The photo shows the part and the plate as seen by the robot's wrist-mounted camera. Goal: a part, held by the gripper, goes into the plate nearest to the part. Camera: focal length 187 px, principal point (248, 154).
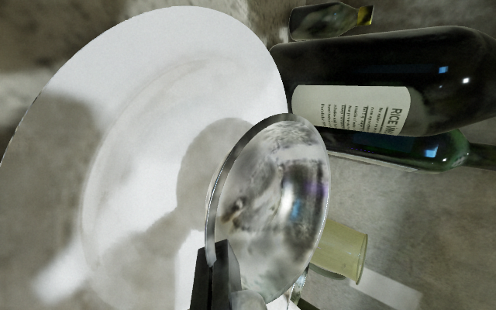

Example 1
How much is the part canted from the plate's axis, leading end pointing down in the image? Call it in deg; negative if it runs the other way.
0
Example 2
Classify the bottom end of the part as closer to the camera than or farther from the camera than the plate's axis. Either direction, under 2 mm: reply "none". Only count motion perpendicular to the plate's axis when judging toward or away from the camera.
none
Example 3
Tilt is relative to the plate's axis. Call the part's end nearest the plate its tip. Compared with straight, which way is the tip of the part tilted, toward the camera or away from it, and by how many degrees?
Away from the camera, 18°
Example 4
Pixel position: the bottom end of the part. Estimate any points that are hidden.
(254, 195)
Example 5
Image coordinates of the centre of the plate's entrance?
(231, 187)
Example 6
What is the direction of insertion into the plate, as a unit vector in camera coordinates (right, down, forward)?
[-0.83, -0.21, 0.52]
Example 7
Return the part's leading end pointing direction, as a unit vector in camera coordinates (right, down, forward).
[-0.66, -0.09, 0.75]
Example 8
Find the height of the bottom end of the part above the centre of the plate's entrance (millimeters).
20.6 mm
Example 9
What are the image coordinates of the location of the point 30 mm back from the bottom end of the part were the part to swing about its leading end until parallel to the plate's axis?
(292, 209)
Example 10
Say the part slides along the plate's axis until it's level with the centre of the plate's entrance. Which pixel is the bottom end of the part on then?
(232, 186)
